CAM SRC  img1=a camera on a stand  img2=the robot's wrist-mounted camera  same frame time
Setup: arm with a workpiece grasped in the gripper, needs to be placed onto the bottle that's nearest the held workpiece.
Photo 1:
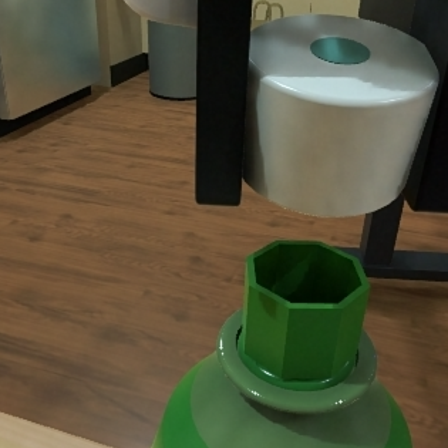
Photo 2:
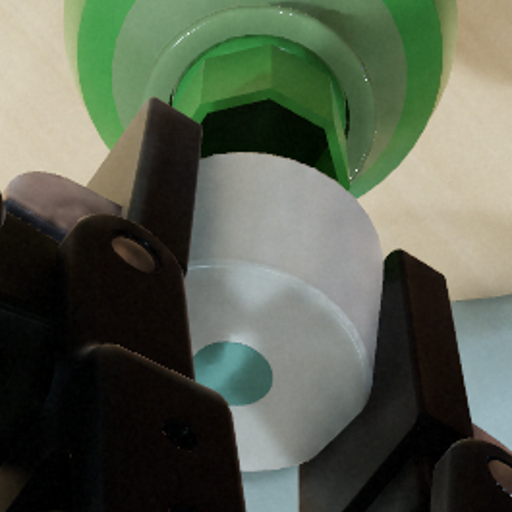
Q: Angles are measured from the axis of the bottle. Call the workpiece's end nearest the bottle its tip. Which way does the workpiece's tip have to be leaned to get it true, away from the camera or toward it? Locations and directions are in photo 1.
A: Toward

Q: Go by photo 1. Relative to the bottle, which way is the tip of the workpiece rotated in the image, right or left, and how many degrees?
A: Left, 2 degrees

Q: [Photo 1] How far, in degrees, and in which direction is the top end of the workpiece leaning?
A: 2° to the right

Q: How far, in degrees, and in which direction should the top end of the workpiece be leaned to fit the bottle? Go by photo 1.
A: 2° to the left
